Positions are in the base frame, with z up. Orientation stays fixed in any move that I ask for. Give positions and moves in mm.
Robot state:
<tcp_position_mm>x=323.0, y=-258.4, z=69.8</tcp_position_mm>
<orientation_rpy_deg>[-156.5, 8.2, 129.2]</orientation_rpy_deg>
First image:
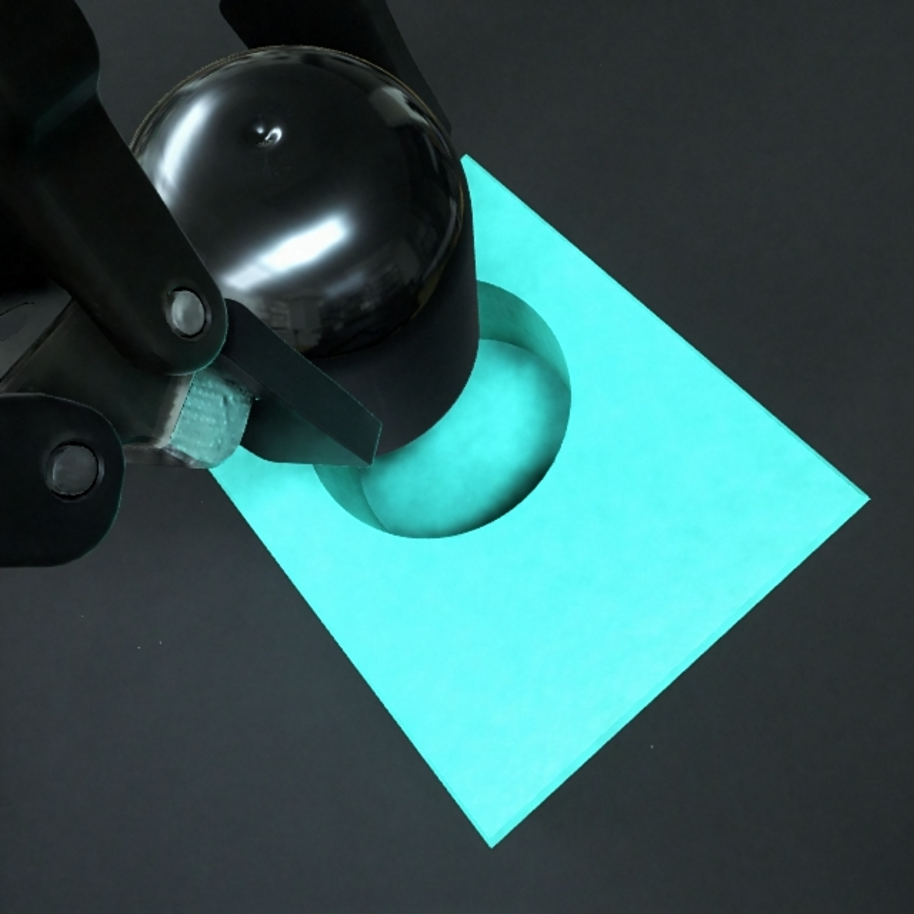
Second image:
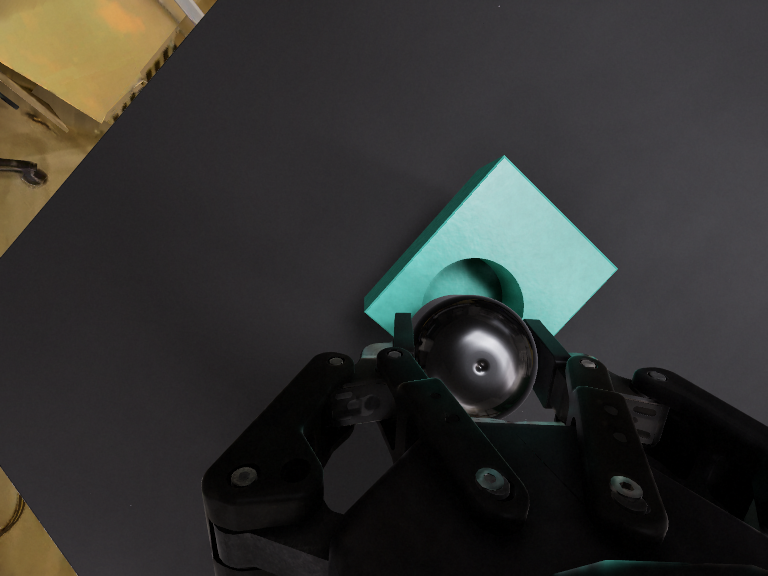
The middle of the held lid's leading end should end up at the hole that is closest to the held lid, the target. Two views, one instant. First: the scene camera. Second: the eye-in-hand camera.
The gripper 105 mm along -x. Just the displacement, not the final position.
x=-105.0, y=0.0, z=0.0
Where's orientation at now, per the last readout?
[-156.5, 8.2, 129.2]
